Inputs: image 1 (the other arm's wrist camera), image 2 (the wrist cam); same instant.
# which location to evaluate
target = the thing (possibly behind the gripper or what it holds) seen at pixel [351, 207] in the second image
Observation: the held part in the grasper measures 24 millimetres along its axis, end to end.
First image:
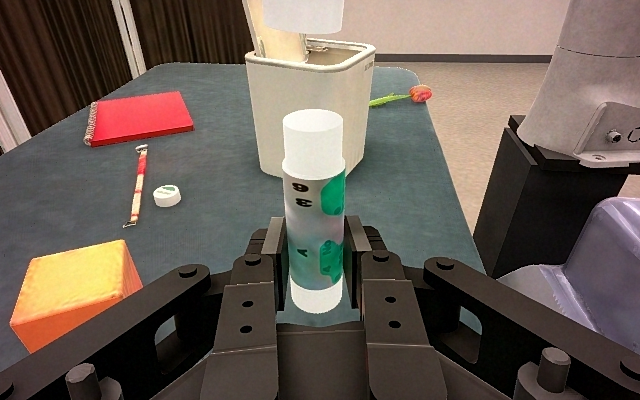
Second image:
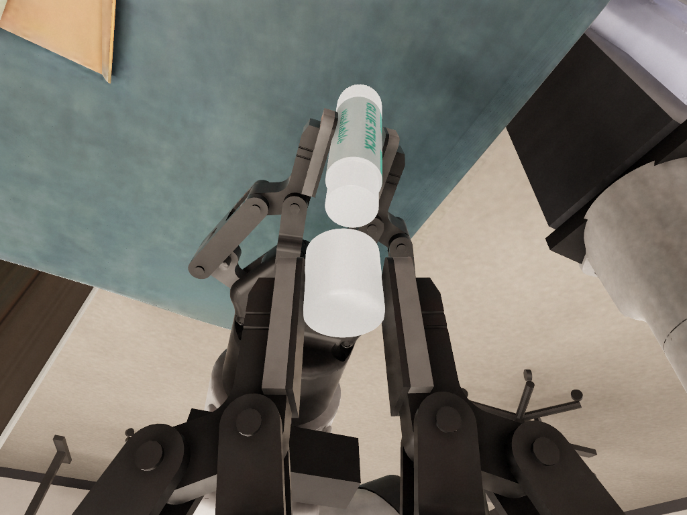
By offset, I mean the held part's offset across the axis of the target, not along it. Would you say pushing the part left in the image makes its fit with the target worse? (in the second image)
Yes
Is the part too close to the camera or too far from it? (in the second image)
Too close
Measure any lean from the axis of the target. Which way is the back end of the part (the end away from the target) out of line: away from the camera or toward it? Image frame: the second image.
Away from the camera
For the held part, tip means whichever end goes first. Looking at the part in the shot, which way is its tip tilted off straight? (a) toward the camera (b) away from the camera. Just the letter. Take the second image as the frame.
a
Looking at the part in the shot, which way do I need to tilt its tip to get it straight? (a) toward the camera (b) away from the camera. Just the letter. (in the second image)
b
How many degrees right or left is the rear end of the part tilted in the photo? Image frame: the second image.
4.7° right.
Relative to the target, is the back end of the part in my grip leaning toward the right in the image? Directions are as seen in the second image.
Yes
